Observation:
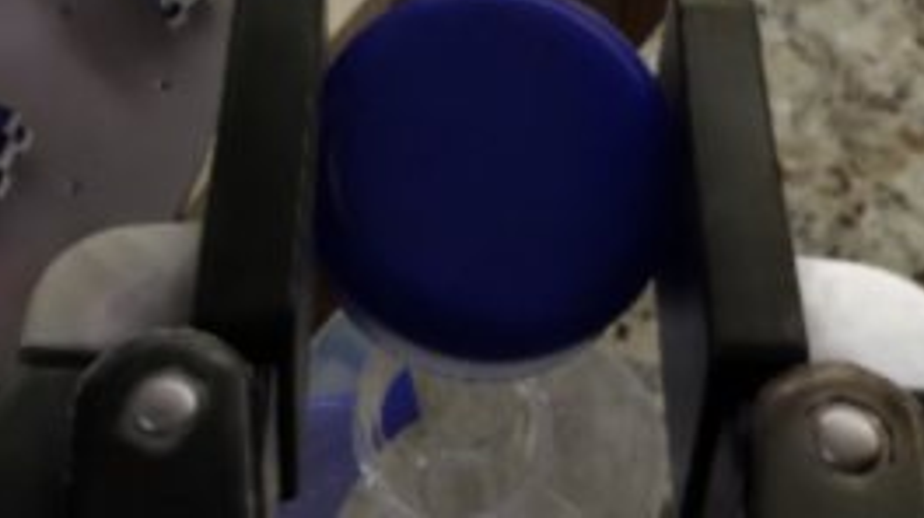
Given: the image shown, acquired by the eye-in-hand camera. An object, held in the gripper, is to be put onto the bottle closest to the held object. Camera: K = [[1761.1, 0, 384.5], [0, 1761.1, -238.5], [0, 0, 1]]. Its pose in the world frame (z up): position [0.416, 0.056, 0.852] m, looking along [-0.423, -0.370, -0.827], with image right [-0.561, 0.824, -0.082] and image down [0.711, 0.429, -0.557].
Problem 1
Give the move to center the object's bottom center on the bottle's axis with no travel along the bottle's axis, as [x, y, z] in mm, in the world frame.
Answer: [-4.6, -13.2, 0.0]

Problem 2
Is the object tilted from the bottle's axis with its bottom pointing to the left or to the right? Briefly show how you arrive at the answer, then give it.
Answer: Bottom at x=479, y=208
20 mm back along its center line: x=492, y=160
If it were straight, that would be at x=469, y=121
The difference has a component of 21.2 px to the right
At about 12.64 px/mm, that's 21.2 / 12.64 = 1.7 mm
Its tail end leans asin(1.7 / 20) = 5° that way, so its bottom points to the left
=> left

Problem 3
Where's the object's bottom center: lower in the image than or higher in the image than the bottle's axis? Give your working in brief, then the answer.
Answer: Bottom at x=479, y=208, bottle at x=446, y=392
Gap along the axis ≈ 106.4 mm
Pushed straight on, it lands at x=508, y=473
Its miss has a component of 83.0 px toward the bottom of the picture
Scale that way ≈ 7.4 px/mm
Offset = 83.0 / 7.4 = 11.2 mm
=> lower

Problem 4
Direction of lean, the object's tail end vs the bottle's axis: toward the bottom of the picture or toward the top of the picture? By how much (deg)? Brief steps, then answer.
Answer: Bottom at x=479, y=208
20 mm back along its center line: x=492, y=160
If it were straight, that would be at x=469, y=121
The difference has a component of 38.5 px toward the bottom of the picture
At about 12.0 px/mm, that's 38.5 / 12.0 = 3.2 mm
Its tail end leans asin(3.2 / 20) = 9° that way, so its bottom points toward the top of the picture
=> down, 9 deg

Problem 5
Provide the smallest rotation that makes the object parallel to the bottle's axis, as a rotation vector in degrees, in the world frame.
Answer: [9, -5, 0]

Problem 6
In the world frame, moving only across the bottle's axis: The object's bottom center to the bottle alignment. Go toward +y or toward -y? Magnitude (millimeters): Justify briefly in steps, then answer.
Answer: Move to the right ≈ -8.4 mm, along [-0.56, 0.83, 0.00]
Move toward the bottom of the picture ≈ -11.2 mm, along [0.83, 0.56, 0.00]
y: -8.4 × 0.83 + -11.2 × 0.56 = -13.2 mm
=> -y, 13.2 mm

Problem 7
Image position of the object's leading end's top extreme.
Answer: x=475, y=44

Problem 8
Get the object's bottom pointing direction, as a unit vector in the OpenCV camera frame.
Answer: [0.00, 0.42, 0.91]

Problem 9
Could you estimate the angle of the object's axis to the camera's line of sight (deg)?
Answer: 11 deg

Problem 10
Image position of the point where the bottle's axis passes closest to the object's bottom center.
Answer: x=385, y=93
